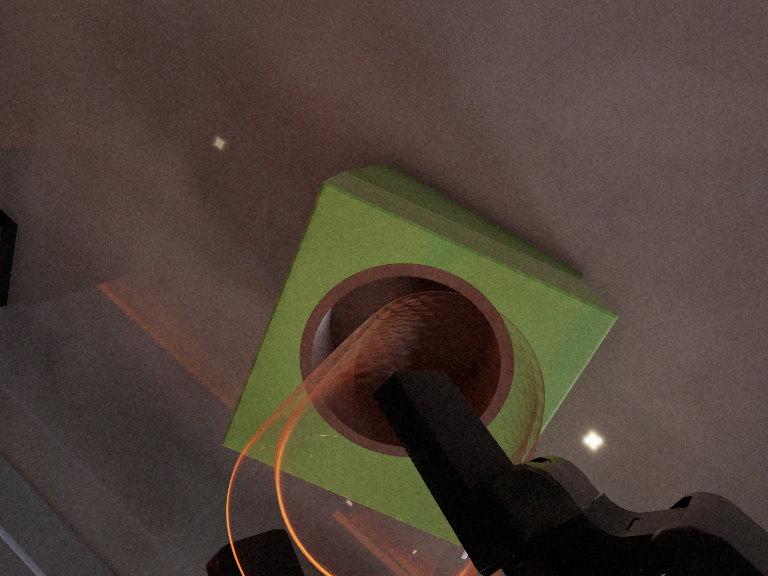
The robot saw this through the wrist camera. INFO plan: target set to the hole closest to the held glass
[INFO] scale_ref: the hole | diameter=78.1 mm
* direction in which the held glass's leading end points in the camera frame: [0.33, -0.17, 0.93]

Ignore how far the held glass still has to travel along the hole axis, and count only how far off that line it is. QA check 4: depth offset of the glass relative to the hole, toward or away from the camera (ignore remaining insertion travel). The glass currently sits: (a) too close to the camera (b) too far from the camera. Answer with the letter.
b

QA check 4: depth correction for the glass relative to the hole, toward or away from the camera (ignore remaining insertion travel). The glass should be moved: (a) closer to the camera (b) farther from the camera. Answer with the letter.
a
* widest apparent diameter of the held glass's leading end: 203 px
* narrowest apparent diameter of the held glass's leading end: 181 px
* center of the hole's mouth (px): [404, 366]

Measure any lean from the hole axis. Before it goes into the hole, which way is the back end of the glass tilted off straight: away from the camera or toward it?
The back end is tilted 7° toward the camera.

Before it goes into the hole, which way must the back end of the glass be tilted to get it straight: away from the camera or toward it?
The back end must be tilted 7° away from the camera.
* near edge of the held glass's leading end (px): [447, 291]
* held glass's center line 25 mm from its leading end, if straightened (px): [441, 425]
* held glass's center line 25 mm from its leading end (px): [424, 414]
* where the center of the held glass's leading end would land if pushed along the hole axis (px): [439, 374]
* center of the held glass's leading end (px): [440, 388]
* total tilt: 16 degrees
